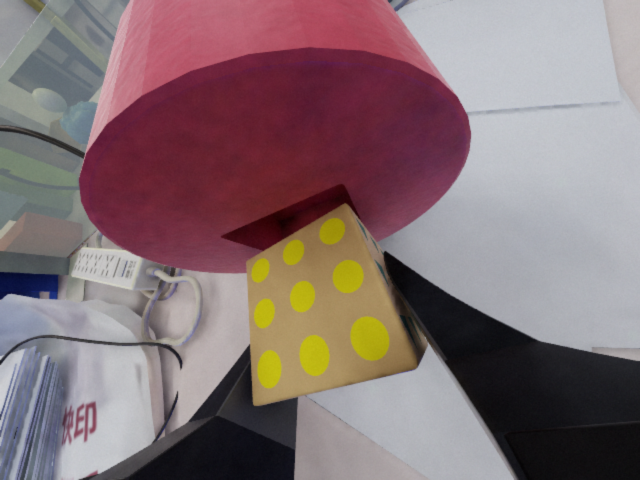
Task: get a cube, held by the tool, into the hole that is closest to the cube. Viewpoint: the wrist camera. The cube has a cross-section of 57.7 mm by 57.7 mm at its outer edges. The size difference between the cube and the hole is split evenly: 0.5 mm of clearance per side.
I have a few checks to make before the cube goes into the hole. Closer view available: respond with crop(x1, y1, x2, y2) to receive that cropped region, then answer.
crop(140, 130, 490, 480)
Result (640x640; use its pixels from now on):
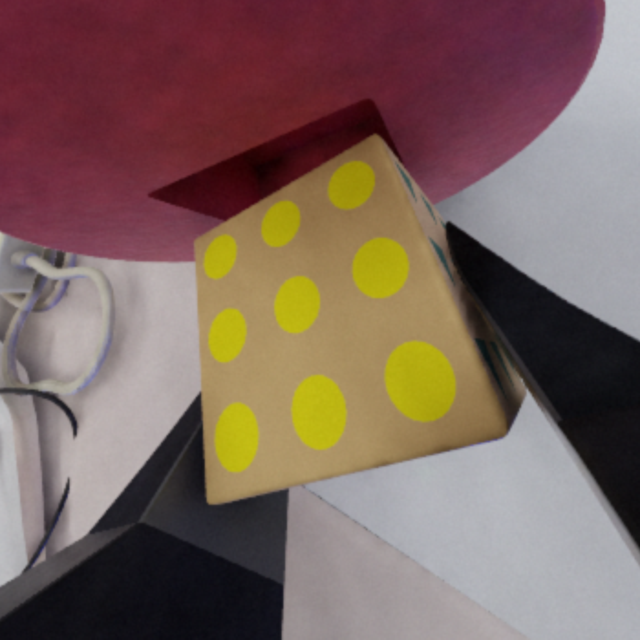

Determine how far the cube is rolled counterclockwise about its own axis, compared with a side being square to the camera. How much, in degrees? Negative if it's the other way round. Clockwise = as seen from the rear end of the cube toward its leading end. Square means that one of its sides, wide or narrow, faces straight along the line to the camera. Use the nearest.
23

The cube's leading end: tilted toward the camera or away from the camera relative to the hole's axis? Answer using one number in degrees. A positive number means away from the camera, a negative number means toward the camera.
11

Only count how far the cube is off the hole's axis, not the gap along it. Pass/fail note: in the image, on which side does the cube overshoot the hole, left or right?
Right

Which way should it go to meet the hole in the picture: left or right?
Left

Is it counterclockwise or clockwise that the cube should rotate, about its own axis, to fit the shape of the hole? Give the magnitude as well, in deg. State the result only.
7° clockwise

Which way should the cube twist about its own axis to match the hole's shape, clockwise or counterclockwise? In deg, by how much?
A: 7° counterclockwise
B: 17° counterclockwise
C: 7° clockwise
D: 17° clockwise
C

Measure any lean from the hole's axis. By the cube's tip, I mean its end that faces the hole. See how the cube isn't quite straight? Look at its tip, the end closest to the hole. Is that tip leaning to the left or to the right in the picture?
Left

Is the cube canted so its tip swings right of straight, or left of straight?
Left

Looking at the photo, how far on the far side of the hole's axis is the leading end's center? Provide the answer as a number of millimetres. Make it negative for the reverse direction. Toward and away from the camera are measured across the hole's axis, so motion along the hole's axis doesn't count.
9.4
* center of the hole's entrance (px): [302, 188]
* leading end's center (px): [331, 224]
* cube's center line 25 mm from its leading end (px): [354, 302]
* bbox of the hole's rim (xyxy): [143, 95, 412, 234]
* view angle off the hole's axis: 67°
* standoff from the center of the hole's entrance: 10.0 mm
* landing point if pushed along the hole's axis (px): [324, 195]
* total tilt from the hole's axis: 11°
